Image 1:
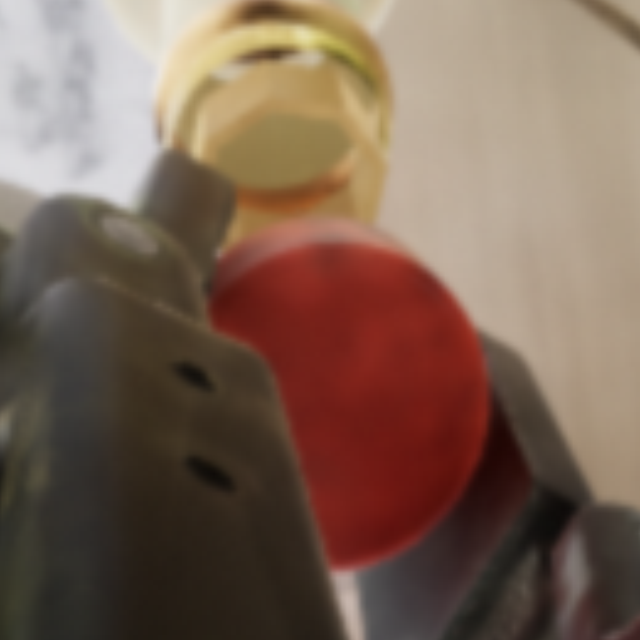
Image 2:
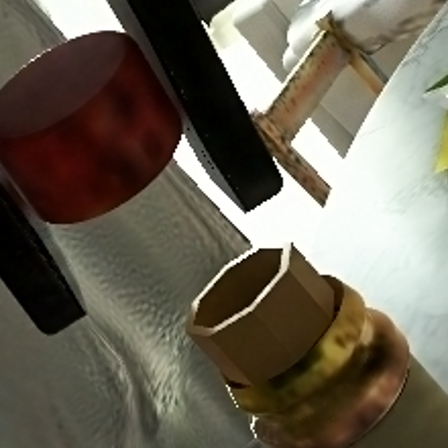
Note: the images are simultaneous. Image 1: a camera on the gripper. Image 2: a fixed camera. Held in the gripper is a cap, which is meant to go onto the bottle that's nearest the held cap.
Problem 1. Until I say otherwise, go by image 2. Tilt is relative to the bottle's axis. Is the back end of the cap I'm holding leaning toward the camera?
Yes.

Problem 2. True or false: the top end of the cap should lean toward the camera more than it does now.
False

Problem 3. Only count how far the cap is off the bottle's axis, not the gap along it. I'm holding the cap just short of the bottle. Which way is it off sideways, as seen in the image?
Left.

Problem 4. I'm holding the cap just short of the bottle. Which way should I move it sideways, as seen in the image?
Right.

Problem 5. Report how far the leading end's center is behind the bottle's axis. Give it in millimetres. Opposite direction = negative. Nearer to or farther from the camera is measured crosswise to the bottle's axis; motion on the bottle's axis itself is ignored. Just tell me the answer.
+3.1

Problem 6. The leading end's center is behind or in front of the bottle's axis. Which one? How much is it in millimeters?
Behind, 3.1 mm

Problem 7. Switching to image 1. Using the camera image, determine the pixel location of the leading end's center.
[315, 365]

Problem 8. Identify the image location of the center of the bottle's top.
[289, 188]

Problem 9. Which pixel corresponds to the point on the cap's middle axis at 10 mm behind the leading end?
[330, 397]

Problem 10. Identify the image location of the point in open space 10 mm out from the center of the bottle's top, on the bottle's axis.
[297, 237]

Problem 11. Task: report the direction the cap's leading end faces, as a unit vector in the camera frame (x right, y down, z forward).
[-0.17, 0.00, 0.99]

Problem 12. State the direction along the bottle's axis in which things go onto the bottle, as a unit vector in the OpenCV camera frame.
[-0.13, -0.31, 0.94]

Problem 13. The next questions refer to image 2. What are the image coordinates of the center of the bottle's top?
[237, 286]

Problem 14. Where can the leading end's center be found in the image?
[105, 162]

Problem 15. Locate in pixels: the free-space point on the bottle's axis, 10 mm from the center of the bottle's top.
[192, 236]

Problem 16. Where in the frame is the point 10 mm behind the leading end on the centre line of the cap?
[67, 107]

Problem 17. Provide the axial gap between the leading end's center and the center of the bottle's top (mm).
25.4 mm

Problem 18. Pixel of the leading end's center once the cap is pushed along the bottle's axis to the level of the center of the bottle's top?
[221, 290]

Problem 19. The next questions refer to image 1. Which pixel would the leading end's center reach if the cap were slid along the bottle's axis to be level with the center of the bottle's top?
[293, 223]

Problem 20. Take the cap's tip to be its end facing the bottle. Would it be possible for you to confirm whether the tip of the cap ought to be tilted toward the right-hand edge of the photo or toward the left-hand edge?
It ought to be tilted toward the right-hand edge.

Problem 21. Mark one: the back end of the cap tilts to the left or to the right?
right
